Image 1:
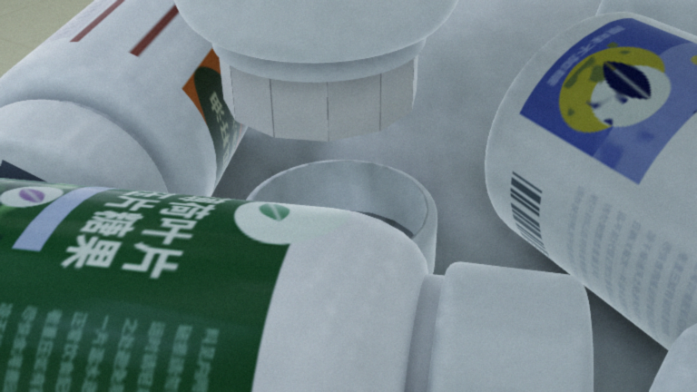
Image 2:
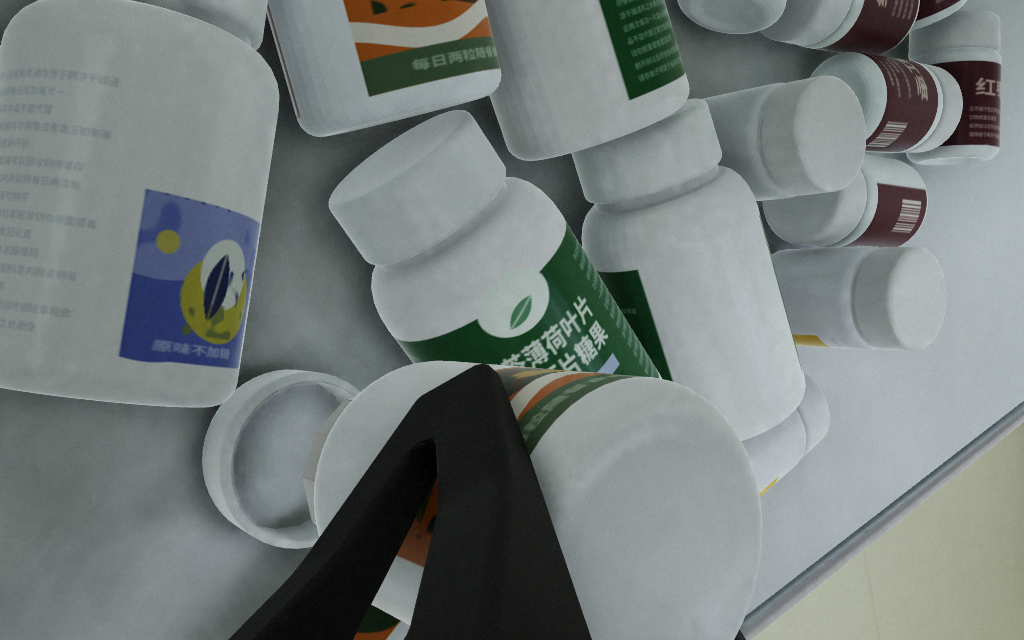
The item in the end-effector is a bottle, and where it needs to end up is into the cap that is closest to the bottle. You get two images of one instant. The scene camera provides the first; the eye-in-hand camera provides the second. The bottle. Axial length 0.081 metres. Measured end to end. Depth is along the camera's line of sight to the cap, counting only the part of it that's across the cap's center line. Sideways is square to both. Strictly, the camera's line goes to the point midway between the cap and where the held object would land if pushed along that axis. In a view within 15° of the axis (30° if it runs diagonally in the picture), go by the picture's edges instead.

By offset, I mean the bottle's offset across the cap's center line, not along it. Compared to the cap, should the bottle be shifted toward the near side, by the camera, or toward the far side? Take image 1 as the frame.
Toward the far side, 3.2 mm.

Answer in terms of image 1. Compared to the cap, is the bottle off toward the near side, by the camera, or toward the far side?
Toward the near side, 3.2 mm.

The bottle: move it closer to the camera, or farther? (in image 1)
Farther

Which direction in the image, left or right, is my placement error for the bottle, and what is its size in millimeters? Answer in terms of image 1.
Left, 2.0 mm
